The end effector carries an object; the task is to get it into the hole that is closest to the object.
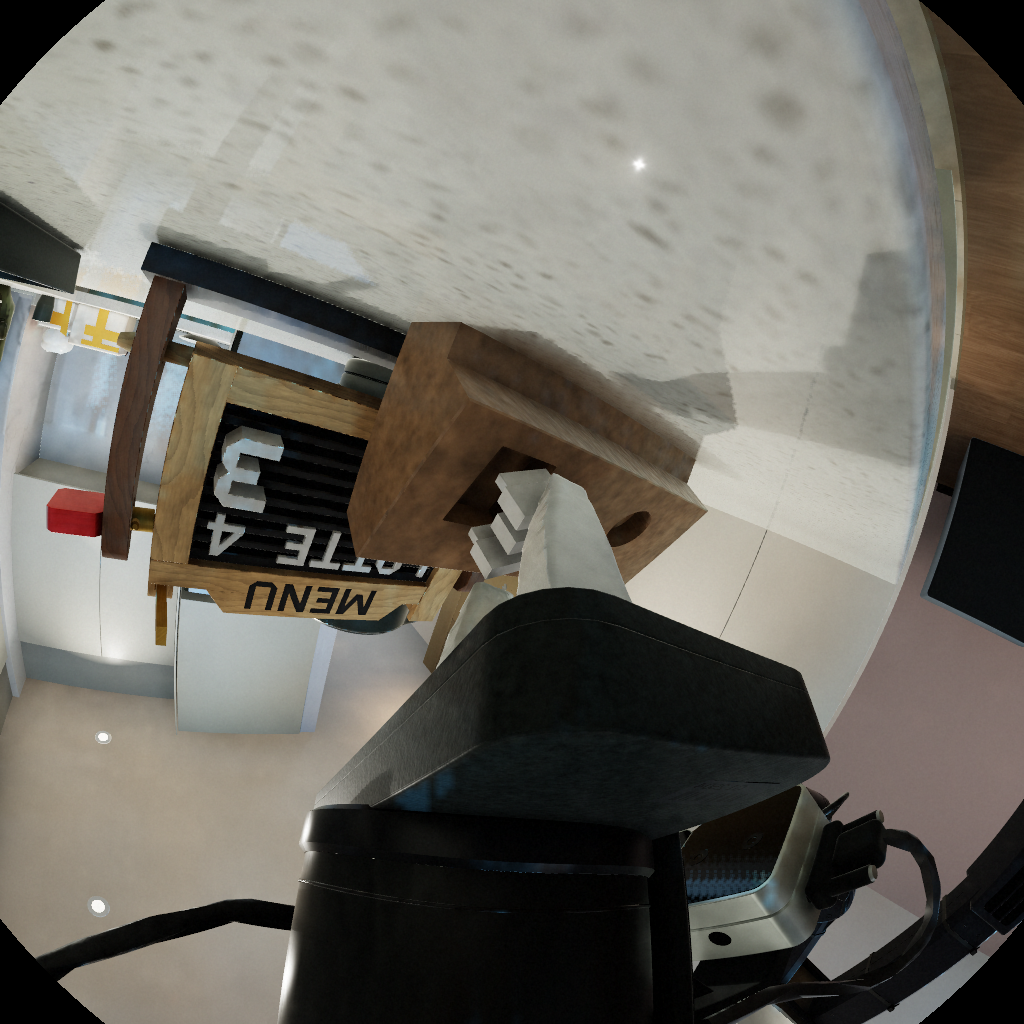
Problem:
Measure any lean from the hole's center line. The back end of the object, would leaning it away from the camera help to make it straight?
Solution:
No
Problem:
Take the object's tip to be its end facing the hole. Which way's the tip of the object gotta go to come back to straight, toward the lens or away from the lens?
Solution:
Away
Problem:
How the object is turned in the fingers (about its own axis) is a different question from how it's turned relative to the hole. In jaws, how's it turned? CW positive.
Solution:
-9°
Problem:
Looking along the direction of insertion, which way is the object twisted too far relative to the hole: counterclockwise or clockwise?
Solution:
counterclockwise
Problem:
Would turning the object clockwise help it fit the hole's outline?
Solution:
Yes.
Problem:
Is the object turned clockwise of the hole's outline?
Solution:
No.
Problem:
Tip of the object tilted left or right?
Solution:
Left
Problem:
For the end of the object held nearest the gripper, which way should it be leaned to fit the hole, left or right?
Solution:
left
